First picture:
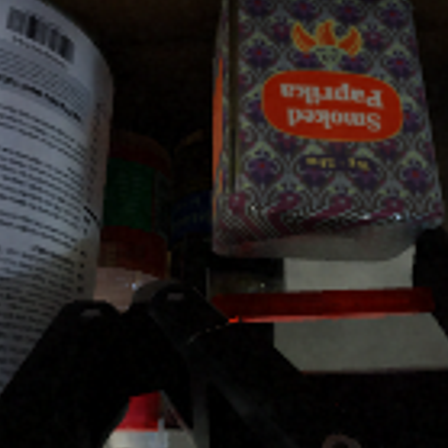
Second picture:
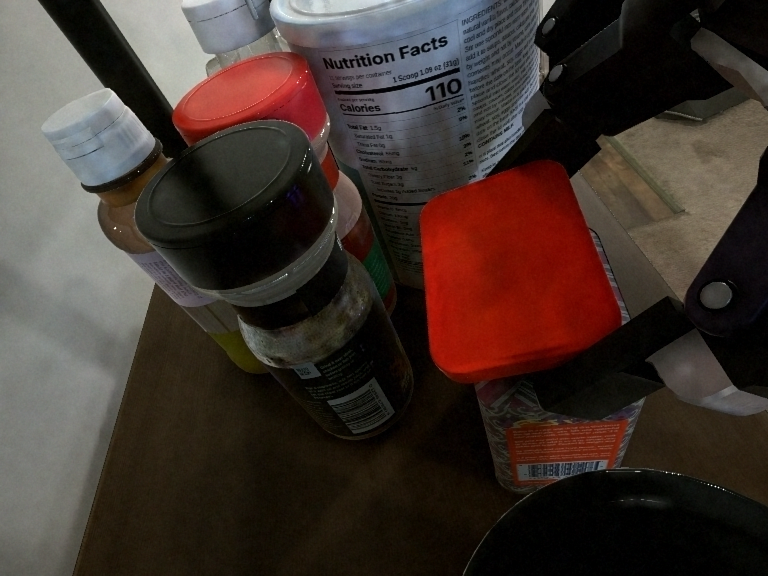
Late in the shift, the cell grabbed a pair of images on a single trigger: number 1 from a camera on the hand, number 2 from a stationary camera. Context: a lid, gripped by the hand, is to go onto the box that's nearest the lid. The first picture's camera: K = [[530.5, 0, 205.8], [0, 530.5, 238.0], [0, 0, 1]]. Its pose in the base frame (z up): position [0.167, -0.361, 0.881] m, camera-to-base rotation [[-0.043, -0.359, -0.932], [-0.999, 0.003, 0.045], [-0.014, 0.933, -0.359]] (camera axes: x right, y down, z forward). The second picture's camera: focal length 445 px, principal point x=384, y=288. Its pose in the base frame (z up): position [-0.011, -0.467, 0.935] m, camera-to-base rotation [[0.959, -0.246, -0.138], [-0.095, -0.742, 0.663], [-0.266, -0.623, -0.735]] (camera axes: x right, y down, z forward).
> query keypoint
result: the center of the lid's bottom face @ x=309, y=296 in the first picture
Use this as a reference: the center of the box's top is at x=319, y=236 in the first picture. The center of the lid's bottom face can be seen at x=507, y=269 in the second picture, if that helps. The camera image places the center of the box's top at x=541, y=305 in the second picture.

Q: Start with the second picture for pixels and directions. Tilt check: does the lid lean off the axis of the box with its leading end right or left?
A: right

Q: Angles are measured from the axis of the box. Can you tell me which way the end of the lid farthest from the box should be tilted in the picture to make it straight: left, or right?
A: Right

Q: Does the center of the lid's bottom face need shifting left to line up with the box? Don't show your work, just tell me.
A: no

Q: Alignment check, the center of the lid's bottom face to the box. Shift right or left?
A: right

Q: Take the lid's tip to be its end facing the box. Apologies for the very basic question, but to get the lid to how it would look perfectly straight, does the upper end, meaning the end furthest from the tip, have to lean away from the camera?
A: Yes
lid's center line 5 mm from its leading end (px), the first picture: x=310, y=312
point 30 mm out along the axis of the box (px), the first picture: x=326, y=334
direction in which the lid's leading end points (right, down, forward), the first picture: [-0.04, -0.98, 0.19]
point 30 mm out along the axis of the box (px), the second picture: x=540, y=233
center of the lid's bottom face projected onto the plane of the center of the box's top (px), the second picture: x=510, y=305
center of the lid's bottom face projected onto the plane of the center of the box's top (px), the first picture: x=306, y=246

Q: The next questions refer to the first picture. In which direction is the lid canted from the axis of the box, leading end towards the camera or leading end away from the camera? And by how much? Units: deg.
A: 11° towards

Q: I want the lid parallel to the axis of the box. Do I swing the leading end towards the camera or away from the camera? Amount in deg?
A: 11° away
